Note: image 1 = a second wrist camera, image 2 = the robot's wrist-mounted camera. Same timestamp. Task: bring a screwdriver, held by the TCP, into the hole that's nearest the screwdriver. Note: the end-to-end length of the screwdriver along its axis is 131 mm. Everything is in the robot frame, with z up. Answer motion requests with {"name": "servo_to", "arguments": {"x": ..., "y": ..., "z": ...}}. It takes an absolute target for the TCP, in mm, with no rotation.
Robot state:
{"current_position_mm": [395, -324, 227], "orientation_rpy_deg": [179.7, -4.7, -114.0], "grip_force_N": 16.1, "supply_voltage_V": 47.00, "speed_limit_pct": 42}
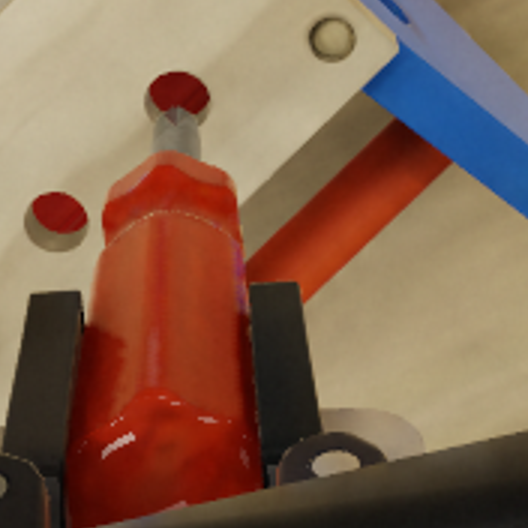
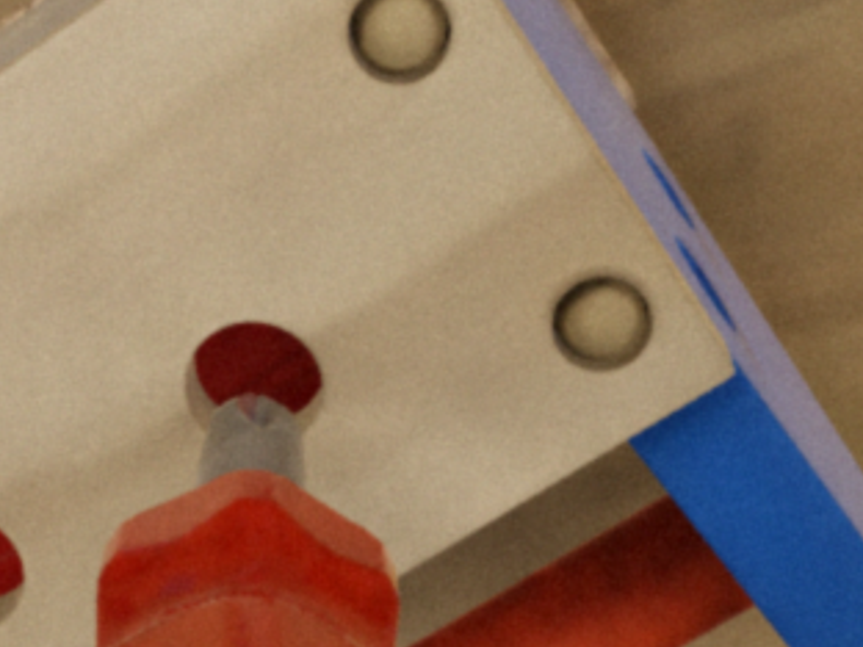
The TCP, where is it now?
[395, -324, 227]

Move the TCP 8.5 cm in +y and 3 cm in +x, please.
{"name": "servo_to", "arguments": {"x": 425, "y": -239, "z": 227}}
